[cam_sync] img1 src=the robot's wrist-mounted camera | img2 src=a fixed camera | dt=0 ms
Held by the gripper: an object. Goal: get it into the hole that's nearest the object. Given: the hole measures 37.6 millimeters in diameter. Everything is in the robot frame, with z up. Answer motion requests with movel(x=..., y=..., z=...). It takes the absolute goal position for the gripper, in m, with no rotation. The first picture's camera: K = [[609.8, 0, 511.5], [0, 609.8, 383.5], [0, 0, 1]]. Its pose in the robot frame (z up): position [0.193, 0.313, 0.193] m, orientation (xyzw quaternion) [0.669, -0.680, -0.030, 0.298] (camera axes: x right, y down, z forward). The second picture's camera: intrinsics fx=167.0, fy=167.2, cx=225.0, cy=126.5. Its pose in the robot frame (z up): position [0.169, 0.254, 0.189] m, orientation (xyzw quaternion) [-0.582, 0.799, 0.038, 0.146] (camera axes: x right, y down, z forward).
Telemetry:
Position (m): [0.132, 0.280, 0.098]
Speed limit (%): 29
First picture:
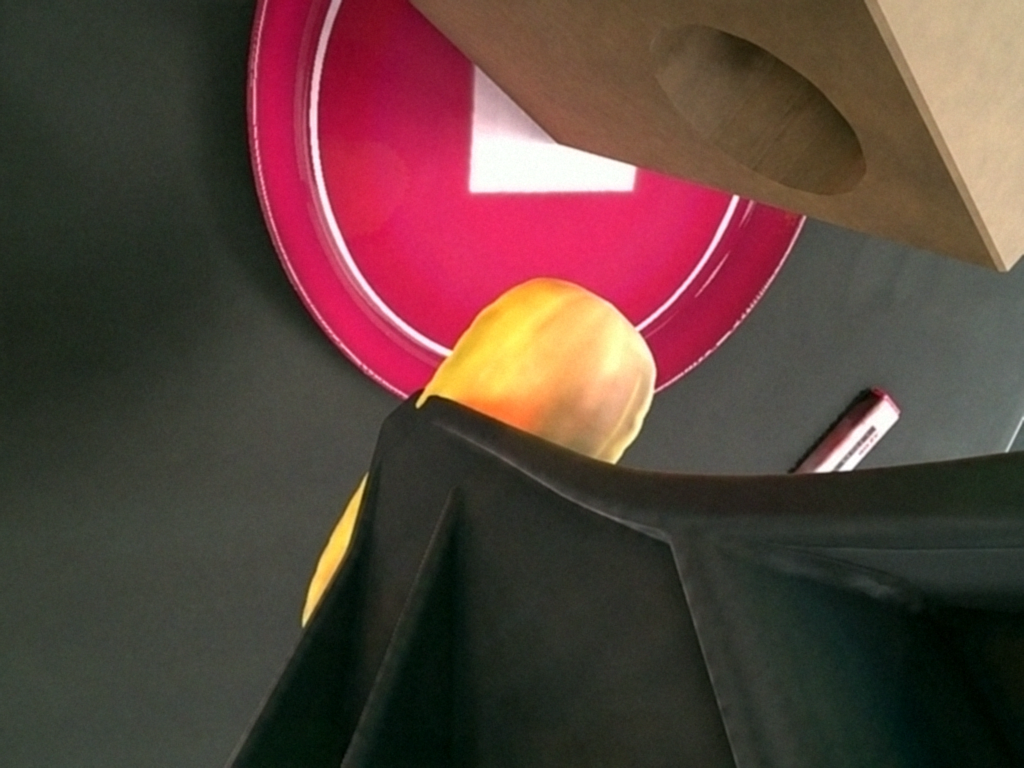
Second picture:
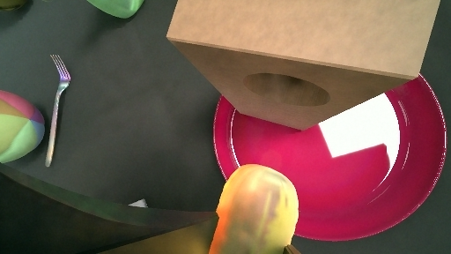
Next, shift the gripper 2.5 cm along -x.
movel(x=0.107, y=0.280, z=0.098)

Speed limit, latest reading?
29%

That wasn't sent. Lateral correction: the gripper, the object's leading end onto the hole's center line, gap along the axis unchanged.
movel(x=0.134, y=0.283, z=0.102)
